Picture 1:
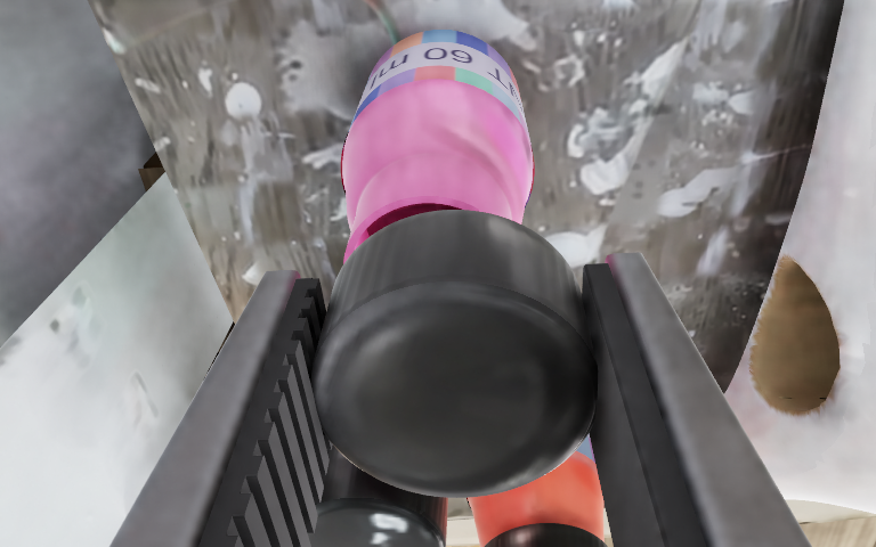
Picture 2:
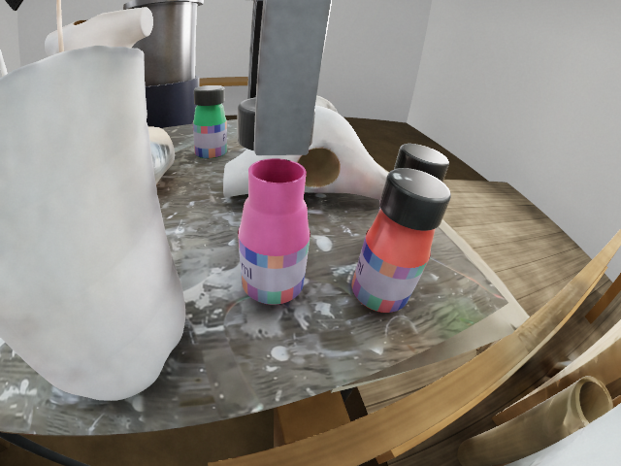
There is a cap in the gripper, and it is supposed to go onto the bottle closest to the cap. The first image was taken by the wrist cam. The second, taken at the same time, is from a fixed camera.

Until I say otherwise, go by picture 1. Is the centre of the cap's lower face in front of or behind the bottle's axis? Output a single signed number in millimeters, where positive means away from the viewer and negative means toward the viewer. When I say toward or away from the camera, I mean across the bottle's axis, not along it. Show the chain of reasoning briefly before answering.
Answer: Picture 1: leading end at (455, 320), bottle at (430, 274)
Picture 2: leading end at (274, 139), bottle at (277, 170)
Let g be the gap along the axis, d the offset away from picture 1's camera, and s the offset to the right in picture 1
s ≈ 4.2 mm
In picture 1 it looks 6.3 mm out along the axis: 0.55 g + 0.84 d - 0.03 s = 6.3
In picture 2 it looks 14.6 mm out along the axis: 0.9 g + 0.04 d + 0.44 s = 14.6
Solving: g = 14.2 mm, d = -1.7 mm
Answer: -1.7
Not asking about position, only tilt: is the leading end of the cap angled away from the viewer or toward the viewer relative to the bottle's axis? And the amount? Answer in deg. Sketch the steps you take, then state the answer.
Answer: If it were straight, the cap would be seen about 37° from end-on
It's seen about 37° from end-on
Its rear end leans 37 - 37 = 0°
Answer: 0°
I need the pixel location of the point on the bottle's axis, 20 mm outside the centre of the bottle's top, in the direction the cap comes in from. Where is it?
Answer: (424, 354)
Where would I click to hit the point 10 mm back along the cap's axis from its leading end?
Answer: (455, 366)
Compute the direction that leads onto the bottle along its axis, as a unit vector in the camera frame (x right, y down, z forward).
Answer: [0.03, -0.55, 0.84]
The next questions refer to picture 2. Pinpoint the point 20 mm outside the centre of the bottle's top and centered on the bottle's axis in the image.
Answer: (279, 131)
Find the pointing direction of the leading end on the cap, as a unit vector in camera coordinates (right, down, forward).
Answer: [-0.10, 0.78, 0.62]
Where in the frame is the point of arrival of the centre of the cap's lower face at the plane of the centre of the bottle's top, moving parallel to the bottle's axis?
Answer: (273, 166)
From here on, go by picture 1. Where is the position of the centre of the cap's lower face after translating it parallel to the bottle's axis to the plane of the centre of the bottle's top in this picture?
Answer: (456, 265)
